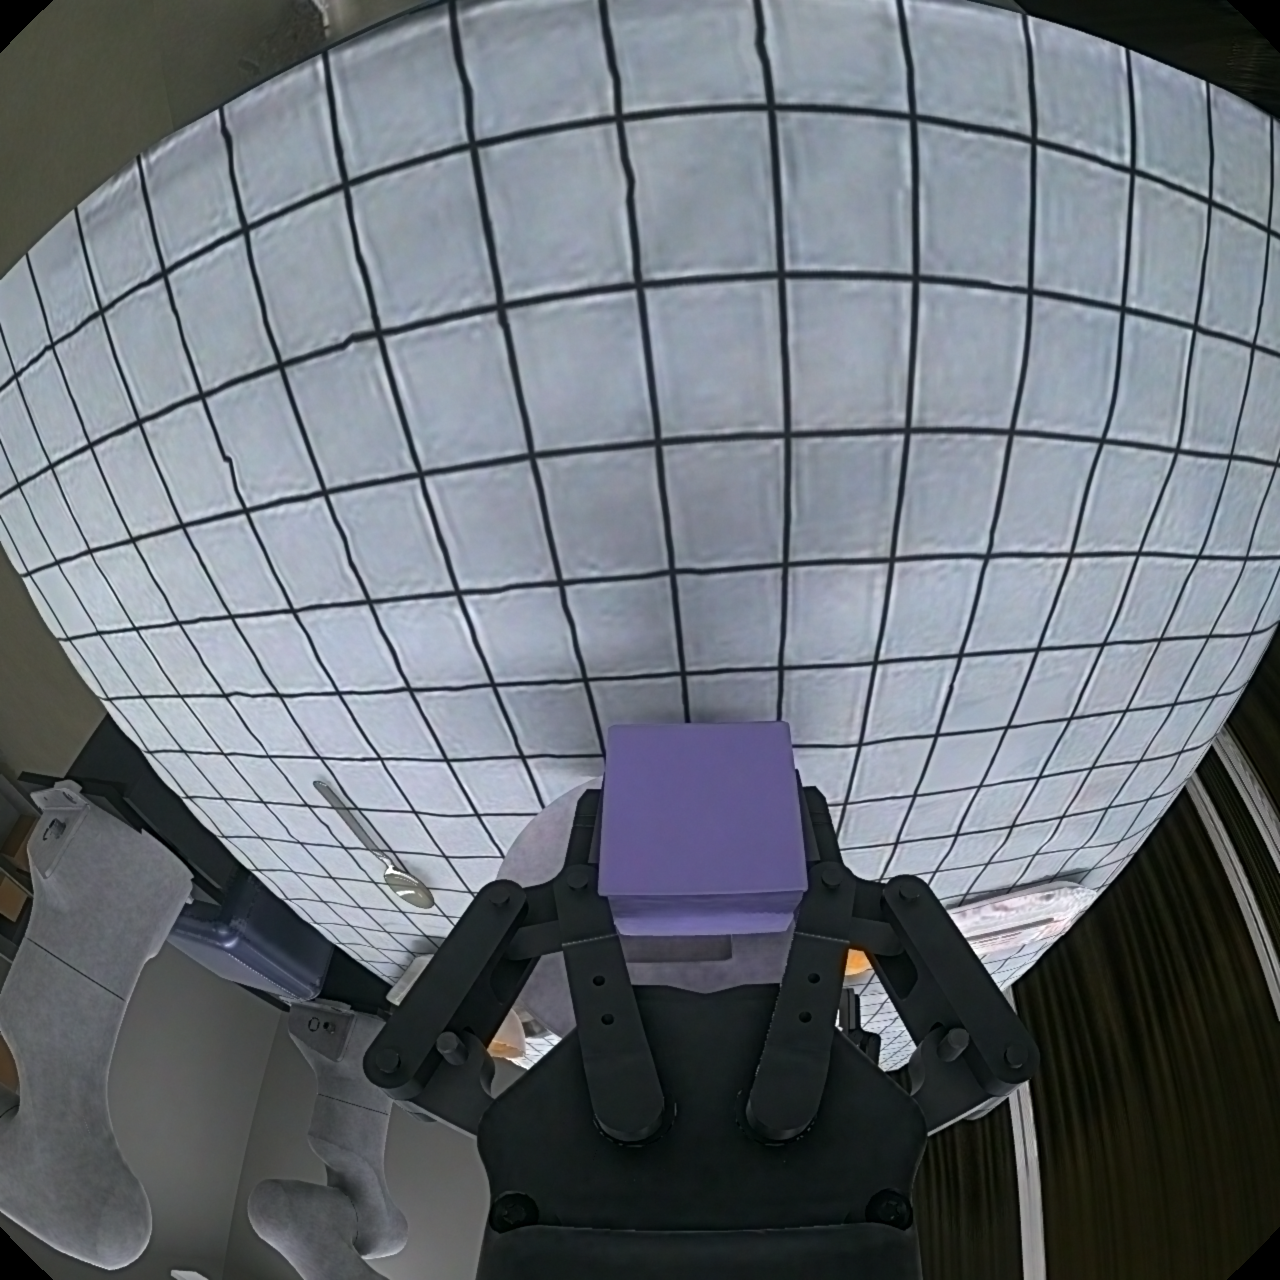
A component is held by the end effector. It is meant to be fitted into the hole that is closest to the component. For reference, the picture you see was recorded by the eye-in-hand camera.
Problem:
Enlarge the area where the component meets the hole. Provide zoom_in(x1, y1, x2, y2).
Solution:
zoom_in(490, 580, 910, 1000)
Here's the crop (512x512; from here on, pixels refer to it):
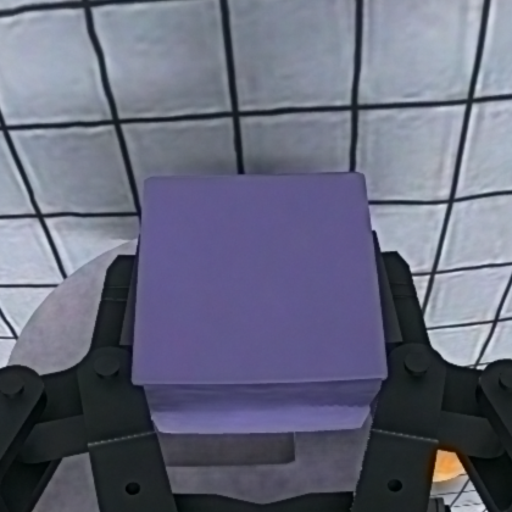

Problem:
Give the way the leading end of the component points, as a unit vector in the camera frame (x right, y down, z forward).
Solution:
[0.08, 0.64, 0.76]

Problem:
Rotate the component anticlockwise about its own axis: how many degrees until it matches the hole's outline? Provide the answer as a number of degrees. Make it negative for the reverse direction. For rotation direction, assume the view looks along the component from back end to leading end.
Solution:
0

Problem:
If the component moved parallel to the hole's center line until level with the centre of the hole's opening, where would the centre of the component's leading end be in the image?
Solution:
(261, 373)

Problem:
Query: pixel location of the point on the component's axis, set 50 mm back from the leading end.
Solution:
(262, 268)

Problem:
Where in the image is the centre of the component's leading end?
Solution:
(258, 347)

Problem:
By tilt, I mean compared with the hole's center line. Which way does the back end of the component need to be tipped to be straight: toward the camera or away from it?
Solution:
The back end needs to be tipped away from the camera.

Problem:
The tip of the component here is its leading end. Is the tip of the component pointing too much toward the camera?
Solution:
No

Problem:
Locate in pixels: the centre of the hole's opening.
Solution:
(197, 384)
